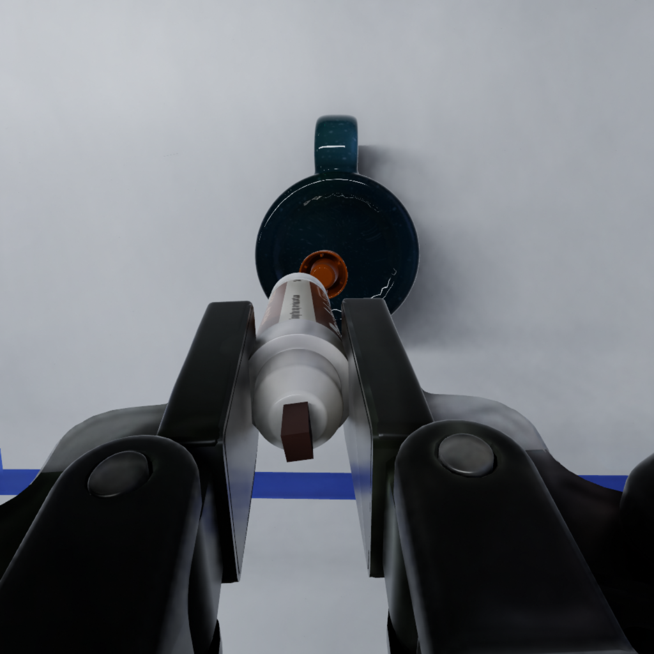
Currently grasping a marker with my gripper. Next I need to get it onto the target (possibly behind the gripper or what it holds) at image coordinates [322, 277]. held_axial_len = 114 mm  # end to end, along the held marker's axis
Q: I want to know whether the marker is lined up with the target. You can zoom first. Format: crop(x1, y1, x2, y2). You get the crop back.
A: crop(240, 240, 350, 350)
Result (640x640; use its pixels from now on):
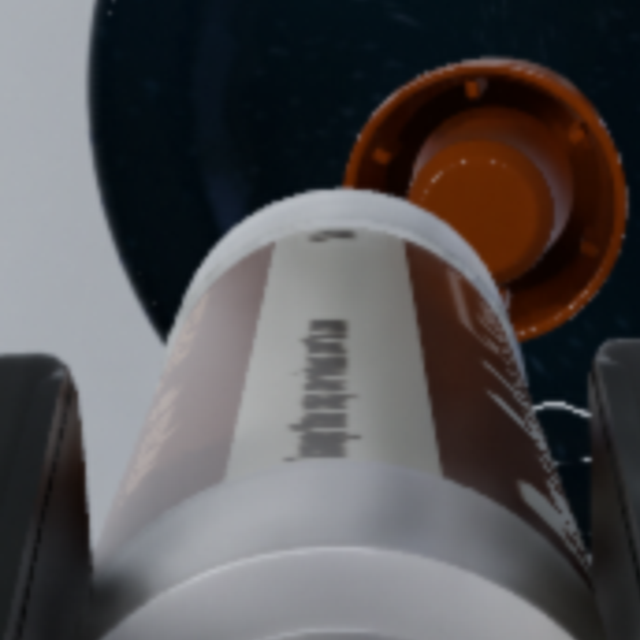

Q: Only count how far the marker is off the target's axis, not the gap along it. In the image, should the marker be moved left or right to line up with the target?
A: Right

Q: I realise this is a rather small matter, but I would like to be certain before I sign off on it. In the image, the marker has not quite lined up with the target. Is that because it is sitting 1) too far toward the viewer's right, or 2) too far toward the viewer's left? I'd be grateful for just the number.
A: 2

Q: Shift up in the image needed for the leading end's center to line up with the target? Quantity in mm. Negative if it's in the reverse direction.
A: 4.3

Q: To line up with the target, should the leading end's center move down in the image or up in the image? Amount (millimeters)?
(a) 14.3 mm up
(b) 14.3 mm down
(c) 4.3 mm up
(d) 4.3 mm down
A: c

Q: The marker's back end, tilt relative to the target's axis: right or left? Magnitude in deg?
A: 5.5 degrees right

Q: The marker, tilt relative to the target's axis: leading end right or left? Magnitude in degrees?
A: 5.5 degrees left

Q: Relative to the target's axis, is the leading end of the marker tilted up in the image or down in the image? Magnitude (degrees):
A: 1.4 degrees down

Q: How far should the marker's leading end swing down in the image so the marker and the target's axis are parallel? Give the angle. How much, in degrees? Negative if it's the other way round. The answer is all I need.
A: -1.4
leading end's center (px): (343, 356)
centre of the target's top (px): (479, 215)
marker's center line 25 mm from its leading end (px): (343, 433)
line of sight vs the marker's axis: 8.1 degrees
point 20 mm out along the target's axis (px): (459, 260)
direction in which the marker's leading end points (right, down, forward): [-0.05, -0.19, 0.98]

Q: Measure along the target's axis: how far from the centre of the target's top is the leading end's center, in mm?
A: Hard to tell when looking along the axis: about 11 to 32 mm. A look from the side would help.
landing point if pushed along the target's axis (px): (385, 284)
